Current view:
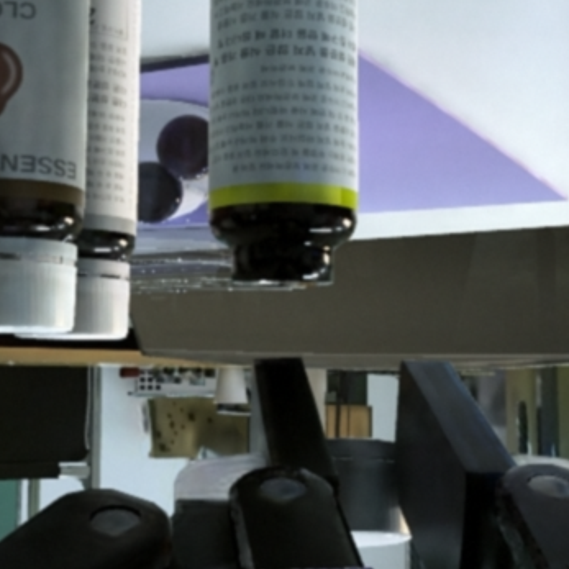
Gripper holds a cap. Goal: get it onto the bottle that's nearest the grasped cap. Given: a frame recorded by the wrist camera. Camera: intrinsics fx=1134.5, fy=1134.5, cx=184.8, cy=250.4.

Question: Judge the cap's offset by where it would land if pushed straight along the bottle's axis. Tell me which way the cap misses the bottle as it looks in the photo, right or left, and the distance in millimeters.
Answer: Right, 8.9 millimeters
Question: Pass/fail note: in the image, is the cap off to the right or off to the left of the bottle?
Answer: Off to the right
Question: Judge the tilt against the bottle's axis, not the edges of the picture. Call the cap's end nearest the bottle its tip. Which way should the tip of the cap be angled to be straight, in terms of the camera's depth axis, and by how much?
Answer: Toward the camera, 14°
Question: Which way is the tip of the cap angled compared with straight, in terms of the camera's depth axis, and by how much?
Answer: Away from the camera, 14°
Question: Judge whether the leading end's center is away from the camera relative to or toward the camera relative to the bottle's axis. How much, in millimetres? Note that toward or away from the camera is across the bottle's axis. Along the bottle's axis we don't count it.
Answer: Can't tell exactly from this view: somewhere between 4.0 mm toward and 9.0 mm away. A closer look or another angle would help.
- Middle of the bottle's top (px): (282, 282)
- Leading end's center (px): (338, 450)
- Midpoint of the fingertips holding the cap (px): (346, 422)
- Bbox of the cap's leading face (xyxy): [270, 437, 408, 462]
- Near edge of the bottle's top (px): (280, 278)
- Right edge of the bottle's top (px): (333, 282)
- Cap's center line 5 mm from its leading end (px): (340, 482)
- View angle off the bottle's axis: 85°
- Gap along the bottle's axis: 26.1 mm
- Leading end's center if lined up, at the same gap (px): (281, 450)
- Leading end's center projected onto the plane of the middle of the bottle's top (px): (338, 284)
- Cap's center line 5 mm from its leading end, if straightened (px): (338, 482)
